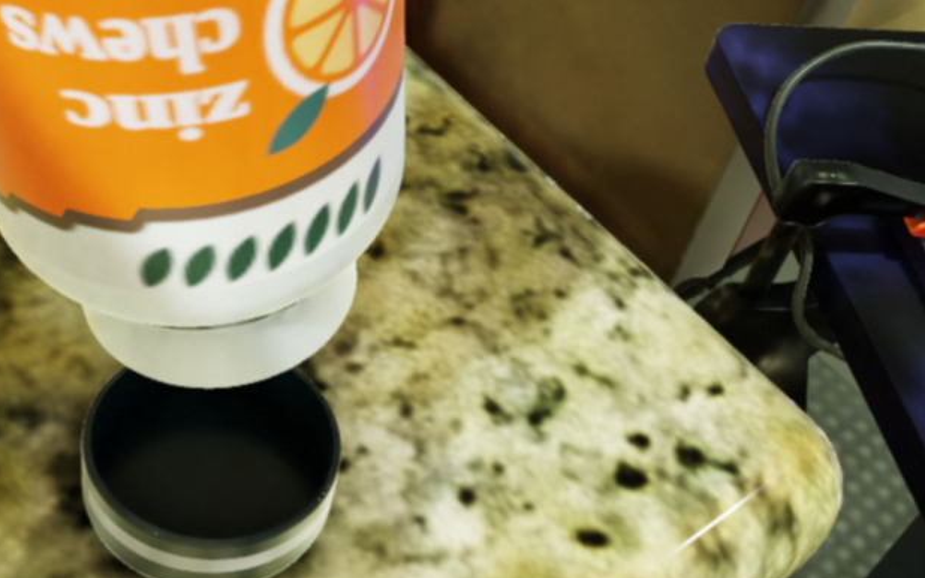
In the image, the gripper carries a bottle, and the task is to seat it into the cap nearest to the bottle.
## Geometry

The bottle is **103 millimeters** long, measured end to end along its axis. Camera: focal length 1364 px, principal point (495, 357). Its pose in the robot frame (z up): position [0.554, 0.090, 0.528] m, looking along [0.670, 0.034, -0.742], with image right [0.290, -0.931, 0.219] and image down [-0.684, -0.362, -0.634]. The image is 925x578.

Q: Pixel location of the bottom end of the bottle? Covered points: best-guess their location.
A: (220, 277)
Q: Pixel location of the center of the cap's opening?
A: (214, 437)
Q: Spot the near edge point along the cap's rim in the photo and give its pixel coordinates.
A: (204, 539)
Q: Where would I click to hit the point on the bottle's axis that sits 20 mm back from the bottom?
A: (202, 173)
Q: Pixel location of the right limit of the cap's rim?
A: (334, 448)
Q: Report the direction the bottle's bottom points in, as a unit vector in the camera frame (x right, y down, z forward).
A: [-0.05, 0.60, 0.80]
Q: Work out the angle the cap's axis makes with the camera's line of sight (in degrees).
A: 36
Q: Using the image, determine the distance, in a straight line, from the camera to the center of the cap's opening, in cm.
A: 21.8 cm
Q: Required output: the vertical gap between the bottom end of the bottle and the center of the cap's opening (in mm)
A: 36.6
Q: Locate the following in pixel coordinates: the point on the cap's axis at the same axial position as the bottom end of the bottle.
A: (232, 278)
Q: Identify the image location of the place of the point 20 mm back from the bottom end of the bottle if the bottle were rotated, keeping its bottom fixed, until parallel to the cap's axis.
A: (231, 169)
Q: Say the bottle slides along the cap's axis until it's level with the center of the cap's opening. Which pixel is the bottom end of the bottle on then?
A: (204, 437)
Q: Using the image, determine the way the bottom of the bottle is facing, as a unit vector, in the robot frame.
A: [0.12, -0.14, -0.98]
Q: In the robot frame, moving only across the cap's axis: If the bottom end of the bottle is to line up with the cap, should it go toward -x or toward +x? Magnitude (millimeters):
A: 0.7 mm +x
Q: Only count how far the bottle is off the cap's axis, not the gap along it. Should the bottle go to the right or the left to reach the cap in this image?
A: The right
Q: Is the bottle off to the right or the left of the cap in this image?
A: The left
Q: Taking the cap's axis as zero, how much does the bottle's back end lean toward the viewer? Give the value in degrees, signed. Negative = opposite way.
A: 3
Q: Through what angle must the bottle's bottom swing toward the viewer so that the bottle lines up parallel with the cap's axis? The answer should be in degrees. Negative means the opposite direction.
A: 3
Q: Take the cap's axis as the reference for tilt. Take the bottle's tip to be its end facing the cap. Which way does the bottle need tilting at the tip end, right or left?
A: Left
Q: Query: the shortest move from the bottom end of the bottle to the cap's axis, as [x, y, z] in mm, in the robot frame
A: [0.7, -1.5, 0.0]
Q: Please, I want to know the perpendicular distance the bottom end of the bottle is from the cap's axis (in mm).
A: 1.6
